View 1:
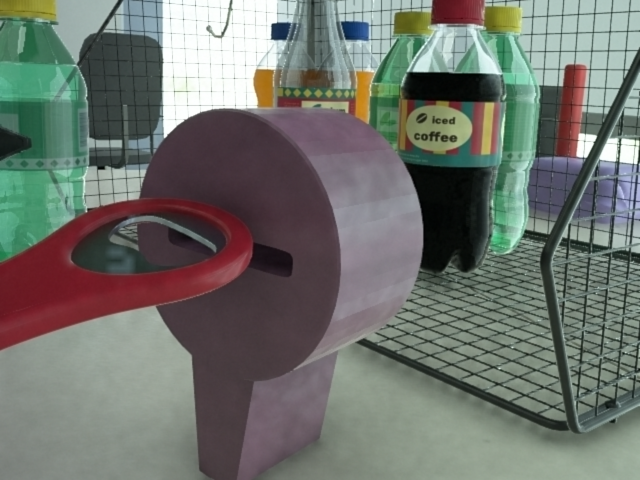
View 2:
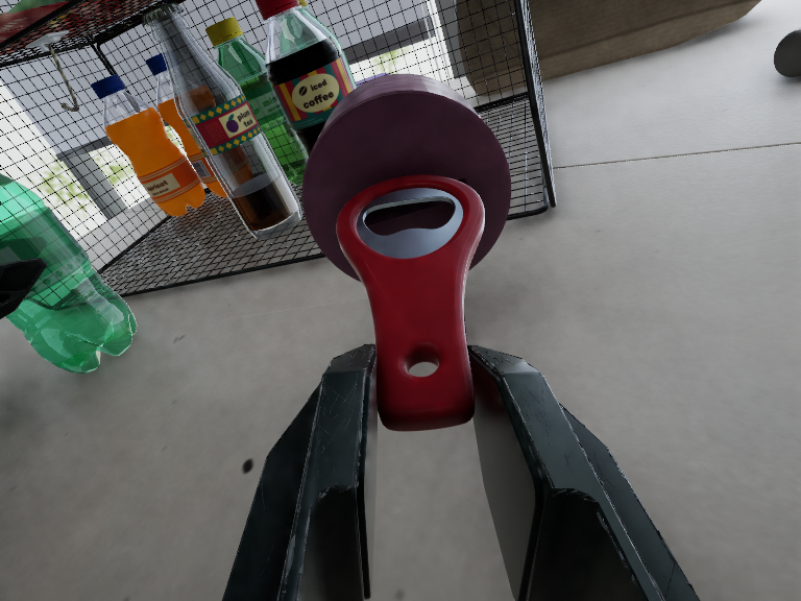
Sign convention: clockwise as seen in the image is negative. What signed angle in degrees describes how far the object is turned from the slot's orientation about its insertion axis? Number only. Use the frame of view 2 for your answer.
-8

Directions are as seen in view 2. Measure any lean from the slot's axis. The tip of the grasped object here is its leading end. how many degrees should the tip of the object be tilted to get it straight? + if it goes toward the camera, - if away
-11°

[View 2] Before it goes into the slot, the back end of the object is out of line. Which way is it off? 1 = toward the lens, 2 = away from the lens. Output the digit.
2

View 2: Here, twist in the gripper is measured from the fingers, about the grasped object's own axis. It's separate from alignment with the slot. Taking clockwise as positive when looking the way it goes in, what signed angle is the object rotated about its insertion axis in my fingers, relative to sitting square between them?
-8°

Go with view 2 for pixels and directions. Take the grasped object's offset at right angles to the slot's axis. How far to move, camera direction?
10.1 mm away from the camera.

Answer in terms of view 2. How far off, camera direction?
10.1 mm too close to the camera.

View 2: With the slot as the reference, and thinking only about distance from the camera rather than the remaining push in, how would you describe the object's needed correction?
Further from the camera
